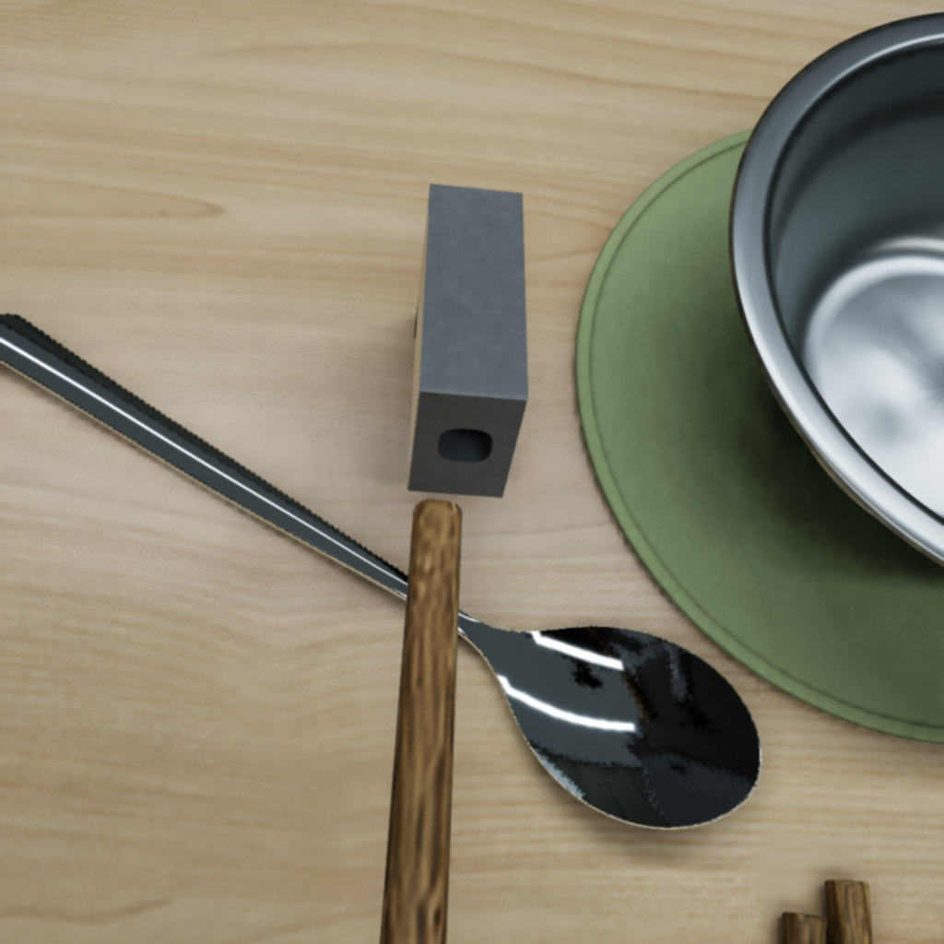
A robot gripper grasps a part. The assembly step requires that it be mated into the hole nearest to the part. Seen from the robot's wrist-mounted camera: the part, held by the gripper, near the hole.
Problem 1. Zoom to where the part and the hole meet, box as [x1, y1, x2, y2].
[110, 190, 670, 750]
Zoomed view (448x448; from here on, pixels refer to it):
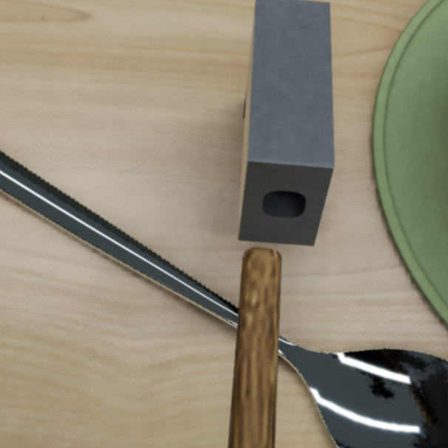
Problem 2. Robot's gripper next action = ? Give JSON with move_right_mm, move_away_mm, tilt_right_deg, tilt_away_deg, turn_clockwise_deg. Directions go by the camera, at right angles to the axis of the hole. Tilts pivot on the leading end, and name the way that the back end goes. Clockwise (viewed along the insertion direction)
{"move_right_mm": 4.2, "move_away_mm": 14.6, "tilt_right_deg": 1, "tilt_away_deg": 14, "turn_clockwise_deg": 0}
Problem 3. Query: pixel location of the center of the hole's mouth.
(284, 204)
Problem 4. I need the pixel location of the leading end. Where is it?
(262, 260)
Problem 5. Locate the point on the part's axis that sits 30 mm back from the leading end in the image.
(254, 388)
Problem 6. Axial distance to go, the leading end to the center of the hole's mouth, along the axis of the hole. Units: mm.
24.2 mm
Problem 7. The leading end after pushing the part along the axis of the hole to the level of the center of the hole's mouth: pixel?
(265, 161)
